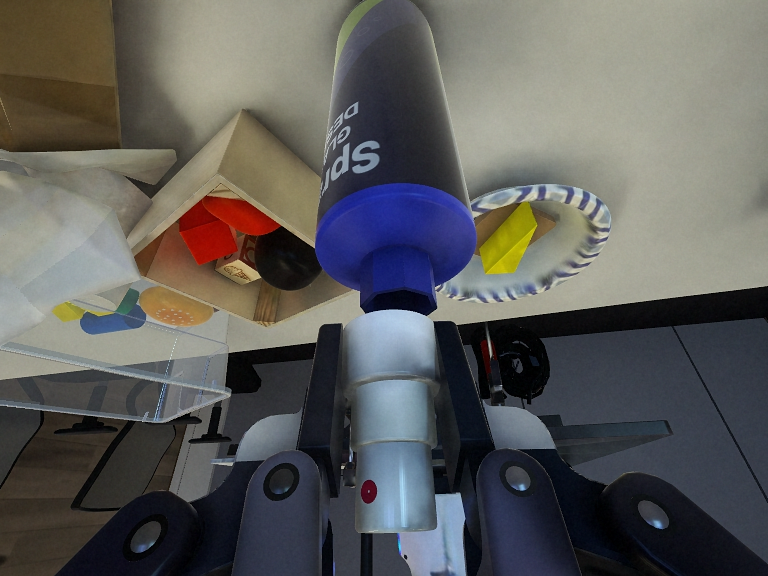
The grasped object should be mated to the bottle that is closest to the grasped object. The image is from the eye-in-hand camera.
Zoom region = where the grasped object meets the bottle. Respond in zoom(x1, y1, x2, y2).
zoom(190, 176, 590, 576)
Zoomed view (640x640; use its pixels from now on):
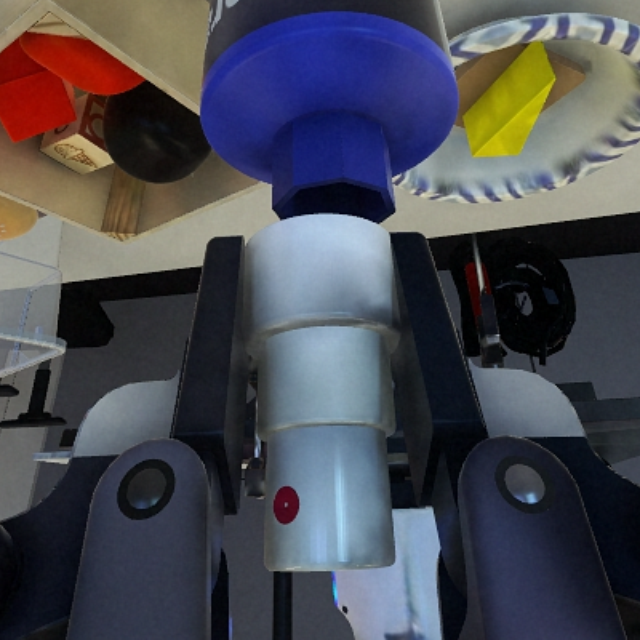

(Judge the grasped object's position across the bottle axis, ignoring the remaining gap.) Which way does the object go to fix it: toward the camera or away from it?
Toward the camera, 6.0 mm.

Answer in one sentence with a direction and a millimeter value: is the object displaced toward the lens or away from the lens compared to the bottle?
It is displaced 6.0 mm away from the lens.

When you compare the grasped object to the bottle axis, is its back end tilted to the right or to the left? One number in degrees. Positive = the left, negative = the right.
-1

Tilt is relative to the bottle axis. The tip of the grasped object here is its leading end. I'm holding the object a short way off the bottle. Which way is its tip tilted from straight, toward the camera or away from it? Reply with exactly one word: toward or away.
away

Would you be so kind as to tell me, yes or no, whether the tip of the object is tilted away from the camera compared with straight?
Yes
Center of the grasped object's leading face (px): (319, 250)
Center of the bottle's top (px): (335, 210)
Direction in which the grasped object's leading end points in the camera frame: [-0.03, -0.82, 0.57]
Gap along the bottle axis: 0.0049 m
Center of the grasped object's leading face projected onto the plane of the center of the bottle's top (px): (318, 226)
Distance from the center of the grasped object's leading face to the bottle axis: 0.0068 m
